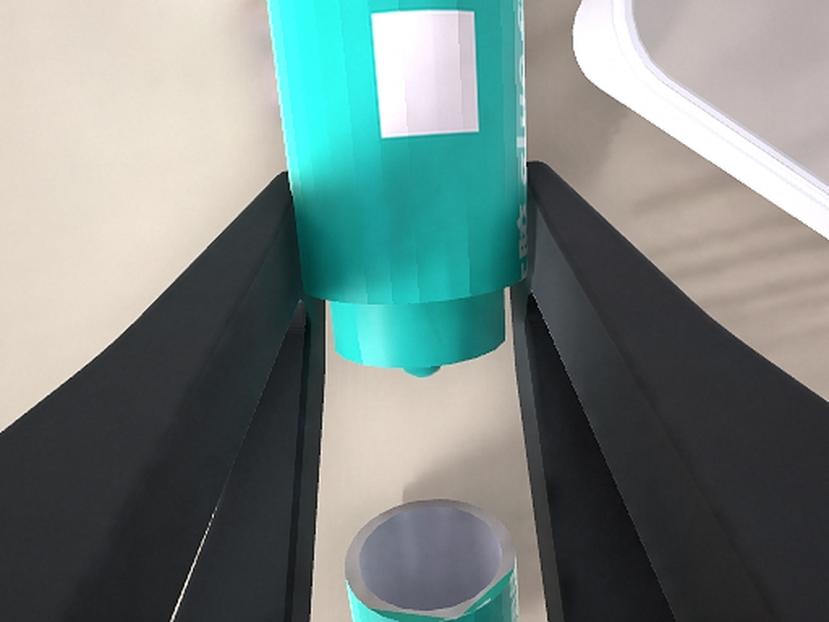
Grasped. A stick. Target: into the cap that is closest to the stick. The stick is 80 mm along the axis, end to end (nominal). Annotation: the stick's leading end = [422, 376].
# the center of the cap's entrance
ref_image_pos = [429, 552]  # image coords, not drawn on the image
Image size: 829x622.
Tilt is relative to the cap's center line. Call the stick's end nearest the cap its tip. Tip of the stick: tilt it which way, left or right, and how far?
2° to the right
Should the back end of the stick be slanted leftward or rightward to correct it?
It should be slanted leftward.
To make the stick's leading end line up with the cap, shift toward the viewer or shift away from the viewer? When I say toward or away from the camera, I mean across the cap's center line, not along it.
away
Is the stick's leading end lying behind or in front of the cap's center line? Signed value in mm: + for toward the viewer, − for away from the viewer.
7.3
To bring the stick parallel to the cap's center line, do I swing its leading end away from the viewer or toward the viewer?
away
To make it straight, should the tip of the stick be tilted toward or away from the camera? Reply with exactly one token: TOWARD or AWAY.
AWAY
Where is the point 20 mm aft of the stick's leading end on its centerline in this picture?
[410, 204]
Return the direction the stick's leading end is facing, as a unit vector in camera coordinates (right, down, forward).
[0.07, 0.96, 0.27]
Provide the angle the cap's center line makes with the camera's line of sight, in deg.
49°
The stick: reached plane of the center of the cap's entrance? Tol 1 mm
no
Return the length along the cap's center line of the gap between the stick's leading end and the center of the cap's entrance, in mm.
31.8 mm
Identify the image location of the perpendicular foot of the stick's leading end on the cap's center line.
[407, 353]
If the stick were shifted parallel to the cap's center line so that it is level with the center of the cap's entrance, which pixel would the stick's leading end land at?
[444, 589]
